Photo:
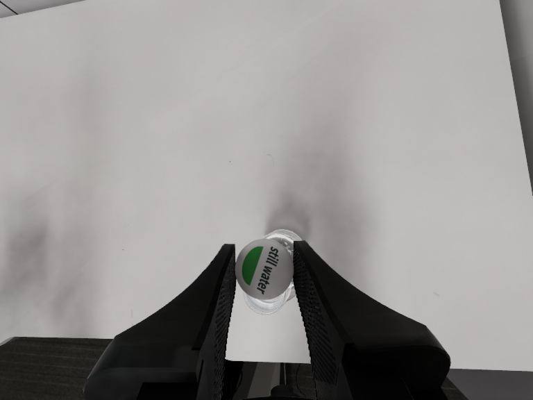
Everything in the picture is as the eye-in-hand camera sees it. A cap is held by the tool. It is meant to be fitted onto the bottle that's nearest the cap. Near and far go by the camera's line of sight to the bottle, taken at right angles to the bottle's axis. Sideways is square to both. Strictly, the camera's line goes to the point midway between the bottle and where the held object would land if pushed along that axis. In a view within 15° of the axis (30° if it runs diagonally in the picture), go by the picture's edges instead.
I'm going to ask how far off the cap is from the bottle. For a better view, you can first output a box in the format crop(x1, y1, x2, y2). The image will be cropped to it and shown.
crop(190, 170, 340, 320)
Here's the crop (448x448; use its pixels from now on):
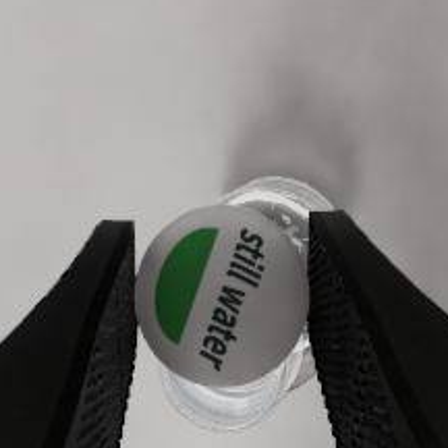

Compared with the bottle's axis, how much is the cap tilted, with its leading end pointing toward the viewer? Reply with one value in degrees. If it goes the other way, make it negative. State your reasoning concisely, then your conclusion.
If it were straight, the cap would be seen about 14° from end-on
It's seen about 6° from end-on
Its tail end leans 14 - 6 = 8° toward the viewer, so its leading end points away from the viewer
Answer: -8

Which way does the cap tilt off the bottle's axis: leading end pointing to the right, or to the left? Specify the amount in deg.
Left, 5°

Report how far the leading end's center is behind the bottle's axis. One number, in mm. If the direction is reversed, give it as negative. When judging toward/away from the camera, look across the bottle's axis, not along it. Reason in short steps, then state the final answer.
Leading end at [222, 287], bottle at [220, 367]
Gap along the axis ≈ 6.5 mm
Pushed straight on, it lands at [227, 280]
Its miss has a component of 77.3 px toward the viewer
Scale that way ≈ 5.01 px/mm
Offset = 77.3 / 5.01 = 15.4 mm
Answer: -15.4

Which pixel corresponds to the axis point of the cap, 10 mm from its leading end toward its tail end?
[222, 293]

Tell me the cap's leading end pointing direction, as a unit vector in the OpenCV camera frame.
[-0.01, 0.18, 0.98]

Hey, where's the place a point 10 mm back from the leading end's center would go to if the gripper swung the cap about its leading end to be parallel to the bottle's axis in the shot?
[213, 299]

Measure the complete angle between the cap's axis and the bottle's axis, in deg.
10°
